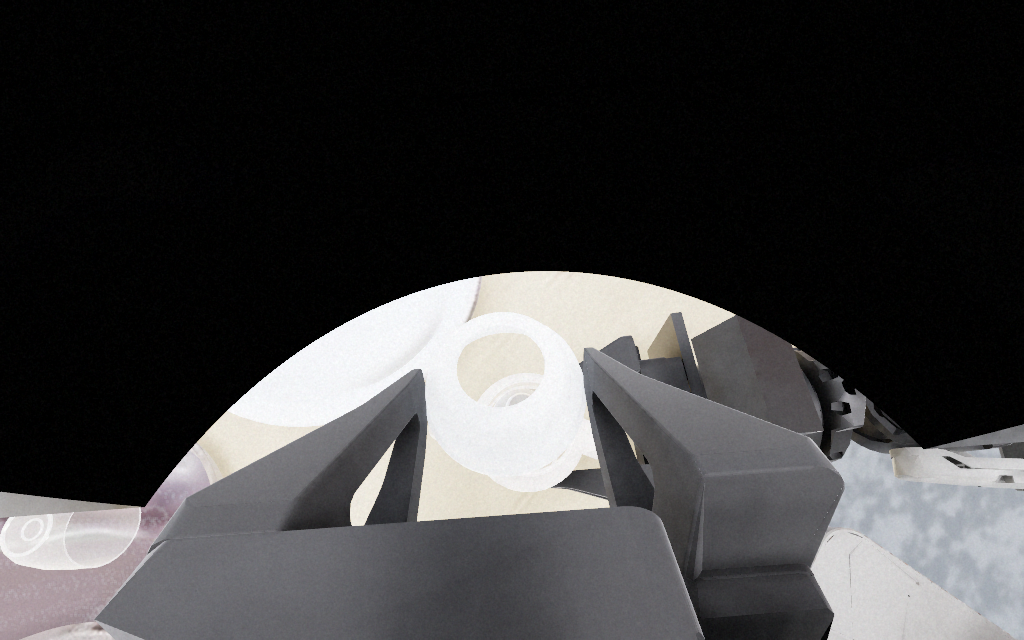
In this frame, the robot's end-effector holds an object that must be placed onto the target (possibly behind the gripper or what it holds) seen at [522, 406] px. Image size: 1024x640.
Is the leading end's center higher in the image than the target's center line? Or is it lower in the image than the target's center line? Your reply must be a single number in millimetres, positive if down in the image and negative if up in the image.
-0.5

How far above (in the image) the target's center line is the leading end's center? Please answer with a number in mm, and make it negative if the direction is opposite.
+0.5

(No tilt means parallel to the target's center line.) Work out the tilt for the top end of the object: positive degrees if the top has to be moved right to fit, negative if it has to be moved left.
+2°

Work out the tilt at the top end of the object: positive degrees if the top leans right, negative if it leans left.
-2°

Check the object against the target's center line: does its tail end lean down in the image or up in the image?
up

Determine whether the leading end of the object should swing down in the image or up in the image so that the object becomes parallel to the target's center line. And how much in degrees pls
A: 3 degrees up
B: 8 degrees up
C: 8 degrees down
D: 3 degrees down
B
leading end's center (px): x=505, y=394
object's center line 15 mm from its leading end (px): x=502, y=376
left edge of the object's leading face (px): x=427, y=396
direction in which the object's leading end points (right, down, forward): [0.05, 0.51, 0.86]
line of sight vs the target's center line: 11 degrees

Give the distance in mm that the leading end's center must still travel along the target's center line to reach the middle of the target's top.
Hard to tell from nearly end-on: probably 6 to 23 mm. A look from the side would settle it.
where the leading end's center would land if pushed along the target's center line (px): x=507, y=405
